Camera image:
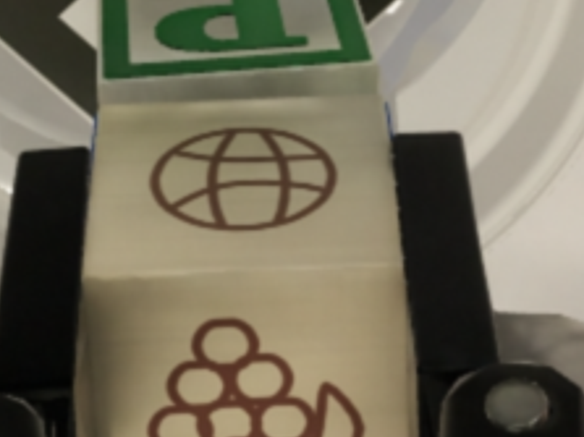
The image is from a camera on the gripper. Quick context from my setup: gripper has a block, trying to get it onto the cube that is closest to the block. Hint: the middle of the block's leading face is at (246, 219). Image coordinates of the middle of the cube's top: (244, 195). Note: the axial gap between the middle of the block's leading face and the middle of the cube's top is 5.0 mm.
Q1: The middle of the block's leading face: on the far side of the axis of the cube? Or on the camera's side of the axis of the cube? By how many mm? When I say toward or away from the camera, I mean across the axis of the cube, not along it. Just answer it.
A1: 0.0 mm
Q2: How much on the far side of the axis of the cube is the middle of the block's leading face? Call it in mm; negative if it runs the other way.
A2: 0.0
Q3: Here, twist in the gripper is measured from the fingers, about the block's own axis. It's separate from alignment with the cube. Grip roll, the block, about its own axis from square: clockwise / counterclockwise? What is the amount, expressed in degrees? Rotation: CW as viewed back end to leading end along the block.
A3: Clockwise, 1°
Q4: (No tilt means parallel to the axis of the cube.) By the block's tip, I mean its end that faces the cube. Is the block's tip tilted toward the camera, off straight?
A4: Yes.
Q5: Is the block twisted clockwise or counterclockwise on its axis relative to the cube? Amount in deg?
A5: 0°
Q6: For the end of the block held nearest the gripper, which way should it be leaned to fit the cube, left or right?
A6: right
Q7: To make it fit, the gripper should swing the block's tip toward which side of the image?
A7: Left
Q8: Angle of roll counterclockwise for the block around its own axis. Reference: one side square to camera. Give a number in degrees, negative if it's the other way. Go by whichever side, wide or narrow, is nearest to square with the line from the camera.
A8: 1
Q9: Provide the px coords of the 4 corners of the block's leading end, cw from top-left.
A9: (95, 102), (387, 91), (389, 329), (113, 340)
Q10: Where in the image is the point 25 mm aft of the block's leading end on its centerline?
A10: (249, 374)
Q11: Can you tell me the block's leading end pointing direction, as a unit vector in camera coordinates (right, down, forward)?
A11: [-0.02, -0.40, 0.92]
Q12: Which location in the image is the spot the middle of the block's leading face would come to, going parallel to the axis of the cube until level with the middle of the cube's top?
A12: (242, 195)
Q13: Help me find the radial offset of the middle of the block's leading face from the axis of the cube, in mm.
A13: 0.2 mm
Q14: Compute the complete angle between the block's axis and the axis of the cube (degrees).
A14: 5°
